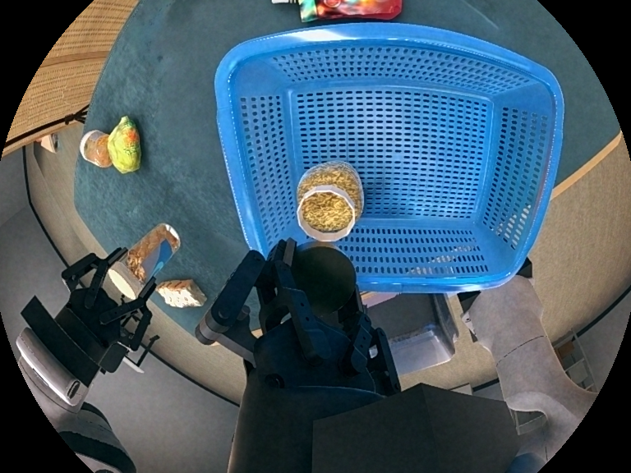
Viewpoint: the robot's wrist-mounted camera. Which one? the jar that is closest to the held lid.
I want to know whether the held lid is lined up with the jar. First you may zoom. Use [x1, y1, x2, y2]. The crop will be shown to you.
[260, 140, 460, 340]
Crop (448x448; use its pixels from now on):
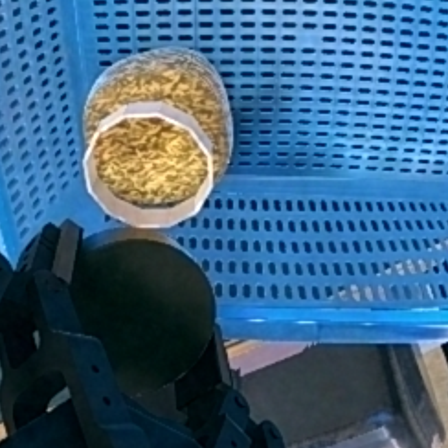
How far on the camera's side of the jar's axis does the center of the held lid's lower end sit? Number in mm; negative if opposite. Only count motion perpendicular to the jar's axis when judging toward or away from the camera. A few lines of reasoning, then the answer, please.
Leading end at (123, 305), jar at (147, 174)
Gap along the axis ≈ 50.9 mm
Pushed straight on, it lands at (141, 231)
Its miss has a component of 56.7 px away from the camera
Scale that way ≈ 1.87 px/mm
Offset = 56.7 / 1.87 = 30.3 mm
Answer: -30.3
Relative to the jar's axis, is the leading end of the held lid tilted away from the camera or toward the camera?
away
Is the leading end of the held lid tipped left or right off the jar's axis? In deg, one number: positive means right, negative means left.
-16
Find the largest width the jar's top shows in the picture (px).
129
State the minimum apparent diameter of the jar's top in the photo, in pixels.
113
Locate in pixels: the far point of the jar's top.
(134, 226)
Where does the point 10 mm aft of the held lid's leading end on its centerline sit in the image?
(128, 316)
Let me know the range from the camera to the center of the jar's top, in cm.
21.8 cm
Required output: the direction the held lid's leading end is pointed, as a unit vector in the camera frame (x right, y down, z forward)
[-0.18, -0.26, 0.95]
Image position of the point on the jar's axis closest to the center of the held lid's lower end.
(129, 242)
